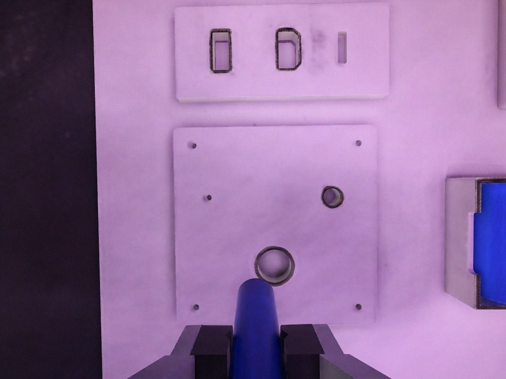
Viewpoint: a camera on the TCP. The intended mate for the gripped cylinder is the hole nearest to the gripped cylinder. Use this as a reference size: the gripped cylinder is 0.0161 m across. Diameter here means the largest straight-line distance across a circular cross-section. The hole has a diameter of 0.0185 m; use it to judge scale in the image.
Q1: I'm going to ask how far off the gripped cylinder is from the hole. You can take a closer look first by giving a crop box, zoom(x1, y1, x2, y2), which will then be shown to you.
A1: zoom(150, 199, 330, 379)
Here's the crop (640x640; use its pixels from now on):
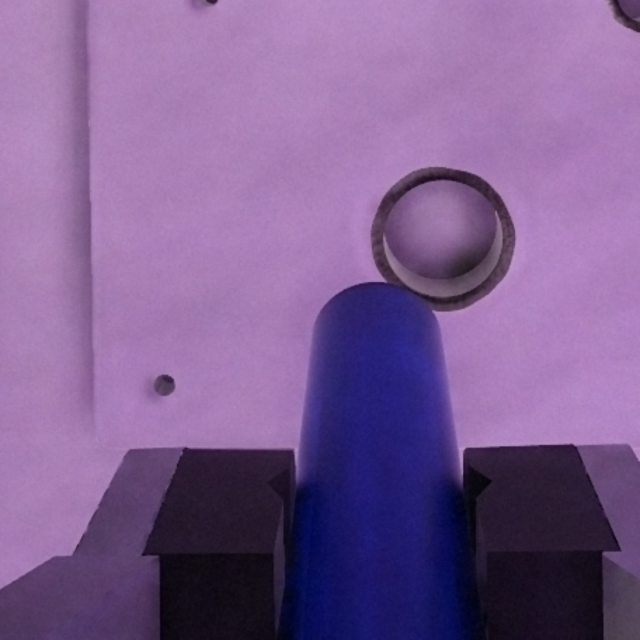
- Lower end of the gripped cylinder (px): (376, 340)
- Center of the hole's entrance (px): (443, 239)
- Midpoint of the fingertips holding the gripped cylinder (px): (379, 515)
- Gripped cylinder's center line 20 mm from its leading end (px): (378, 453)
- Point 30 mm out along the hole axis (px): (460, 321)
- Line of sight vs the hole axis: 18.8°
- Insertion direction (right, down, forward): [0.02, -0.02, 1.00]

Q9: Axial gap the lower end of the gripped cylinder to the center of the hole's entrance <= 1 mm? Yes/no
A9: No
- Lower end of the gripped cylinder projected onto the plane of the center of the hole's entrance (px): (377, 256)
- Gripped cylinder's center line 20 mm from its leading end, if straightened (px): (375, 430)

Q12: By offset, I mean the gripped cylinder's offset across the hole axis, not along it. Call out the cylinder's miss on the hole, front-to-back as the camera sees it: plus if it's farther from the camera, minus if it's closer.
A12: +2 mm

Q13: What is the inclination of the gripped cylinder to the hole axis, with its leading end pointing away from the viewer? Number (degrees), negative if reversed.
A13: -7.1

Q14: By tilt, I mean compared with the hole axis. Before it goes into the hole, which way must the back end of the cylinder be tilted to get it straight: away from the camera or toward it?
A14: The back end must be tilted 7.1° toward the camera.
